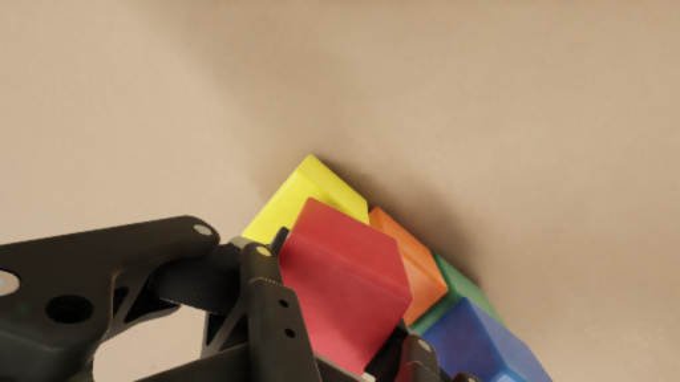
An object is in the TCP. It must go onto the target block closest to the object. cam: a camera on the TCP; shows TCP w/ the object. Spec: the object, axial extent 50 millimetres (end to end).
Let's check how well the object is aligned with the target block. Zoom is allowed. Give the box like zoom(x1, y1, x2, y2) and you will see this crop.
zoom(160, 42, 500, 382)
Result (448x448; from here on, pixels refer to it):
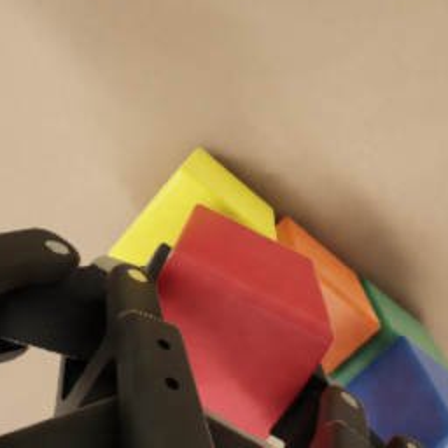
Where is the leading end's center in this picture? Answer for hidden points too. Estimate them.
(226, 282)
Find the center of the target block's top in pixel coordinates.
(191, 251)
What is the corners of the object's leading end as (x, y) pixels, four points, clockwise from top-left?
(196, 200), (314, 259), (253, 356), (143, 305)
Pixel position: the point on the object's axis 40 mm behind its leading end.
(217, 347)
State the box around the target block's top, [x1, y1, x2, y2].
[105, 166, 278, 328]
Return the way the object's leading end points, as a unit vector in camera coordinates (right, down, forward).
[0.05, -0.27, 0.96]
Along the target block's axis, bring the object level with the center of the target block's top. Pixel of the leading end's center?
(227, 275)
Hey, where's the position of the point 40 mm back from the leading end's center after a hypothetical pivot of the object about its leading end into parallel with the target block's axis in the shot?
(216, 346)
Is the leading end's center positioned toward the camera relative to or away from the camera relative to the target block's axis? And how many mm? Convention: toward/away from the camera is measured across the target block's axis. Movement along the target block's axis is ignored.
Away, 5.9 mm
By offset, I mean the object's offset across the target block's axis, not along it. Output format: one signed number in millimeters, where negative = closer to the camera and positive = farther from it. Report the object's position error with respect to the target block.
5.9
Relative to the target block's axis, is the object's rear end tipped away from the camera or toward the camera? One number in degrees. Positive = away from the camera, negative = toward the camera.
0
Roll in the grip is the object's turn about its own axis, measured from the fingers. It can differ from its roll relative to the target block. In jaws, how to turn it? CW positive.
+6°
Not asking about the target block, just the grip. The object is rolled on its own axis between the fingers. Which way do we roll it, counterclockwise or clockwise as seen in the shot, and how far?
Clockwise, 6°
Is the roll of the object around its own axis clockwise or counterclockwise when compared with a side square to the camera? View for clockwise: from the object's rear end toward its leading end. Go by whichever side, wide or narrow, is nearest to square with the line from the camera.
Clockwise
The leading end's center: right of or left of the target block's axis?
Right
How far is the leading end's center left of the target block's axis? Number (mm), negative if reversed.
-16.7
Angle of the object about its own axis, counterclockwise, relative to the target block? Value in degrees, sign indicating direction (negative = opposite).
14
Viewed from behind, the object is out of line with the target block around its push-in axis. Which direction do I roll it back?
Clockwise
